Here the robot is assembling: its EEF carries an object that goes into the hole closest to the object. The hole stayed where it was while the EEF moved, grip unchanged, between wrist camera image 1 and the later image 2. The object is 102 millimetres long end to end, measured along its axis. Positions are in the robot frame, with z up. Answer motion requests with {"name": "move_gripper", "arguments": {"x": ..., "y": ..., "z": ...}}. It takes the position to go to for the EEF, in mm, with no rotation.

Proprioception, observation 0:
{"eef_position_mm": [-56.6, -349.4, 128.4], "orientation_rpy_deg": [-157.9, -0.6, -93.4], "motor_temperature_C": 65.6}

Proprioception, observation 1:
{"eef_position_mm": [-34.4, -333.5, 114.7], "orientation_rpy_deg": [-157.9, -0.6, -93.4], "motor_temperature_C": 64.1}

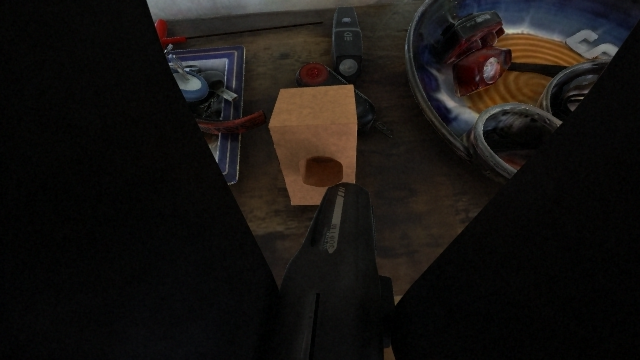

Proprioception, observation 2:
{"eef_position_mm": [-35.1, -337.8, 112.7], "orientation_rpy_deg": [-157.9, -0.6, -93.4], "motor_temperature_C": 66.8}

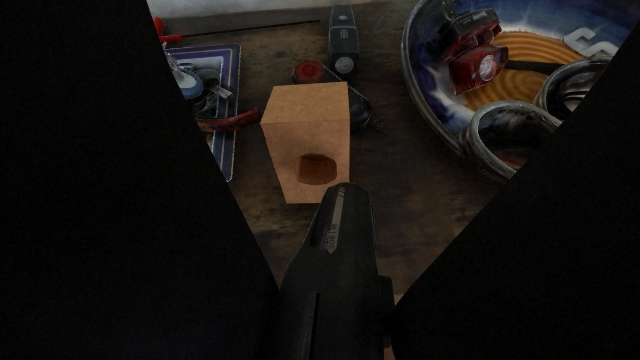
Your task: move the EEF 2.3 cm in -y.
{"name": "move_gripper", "arguments": {"x": -35.1, "y": -360.8, "z": 112.7}}
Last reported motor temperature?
66.8 C
